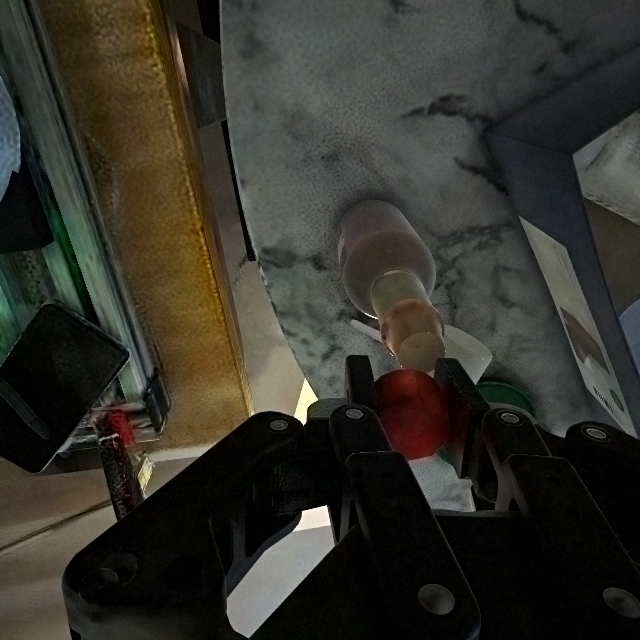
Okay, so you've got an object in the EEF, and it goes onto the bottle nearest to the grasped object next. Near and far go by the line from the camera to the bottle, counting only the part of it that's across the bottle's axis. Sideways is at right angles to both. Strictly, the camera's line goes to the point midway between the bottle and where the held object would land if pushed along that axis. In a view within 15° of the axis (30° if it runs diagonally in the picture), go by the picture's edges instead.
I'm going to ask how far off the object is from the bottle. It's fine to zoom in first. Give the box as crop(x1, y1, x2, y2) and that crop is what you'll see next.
crop(290, 290, 470, 470)
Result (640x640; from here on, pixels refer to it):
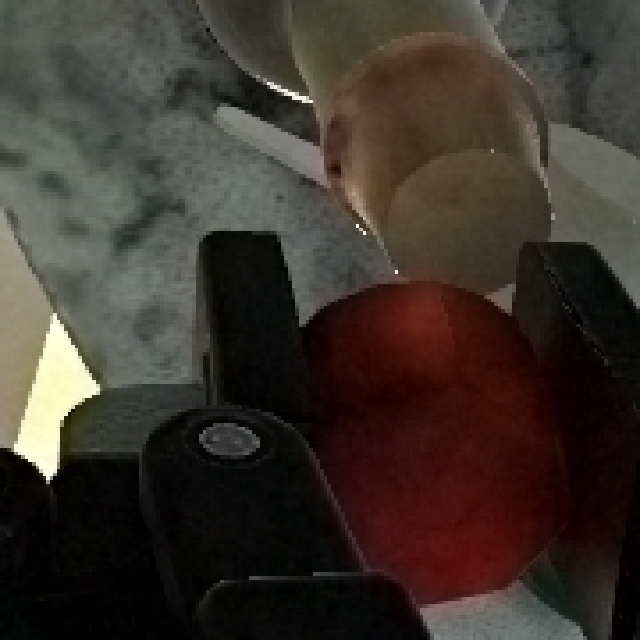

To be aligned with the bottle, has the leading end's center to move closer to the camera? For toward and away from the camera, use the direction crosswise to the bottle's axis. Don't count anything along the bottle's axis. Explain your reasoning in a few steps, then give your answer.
Leading end at [402, 391], bottle at [468, 226]
Gap along the axis ≈ 32.4 mm
Pushed straight on, it lands at [353, 221]
Its miss has a component of 40.3 px closer to the camera
Scale that way ≈ 8.26 px/mm
Offset = 40.3 / 8.26 = 4.9 mm
Answer: No

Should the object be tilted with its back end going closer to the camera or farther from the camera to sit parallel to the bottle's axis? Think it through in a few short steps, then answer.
Leading end at [402, 391]
10 mm back along its center line: [419, 468]
If it were straight, that would be at [422, 457]
The difference has a component of 9.7 px farther from the camera
At about 9.77 px/mm, that's 9.7 / 9.77 = 1.0 mm
Its back end leans asin(1.0 / 10) = 6° that way, so its leading end points closer to the camera
Answer: Closer

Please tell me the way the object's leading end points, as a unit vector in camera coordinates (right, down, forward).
[0.00, -0.51, 0.86]
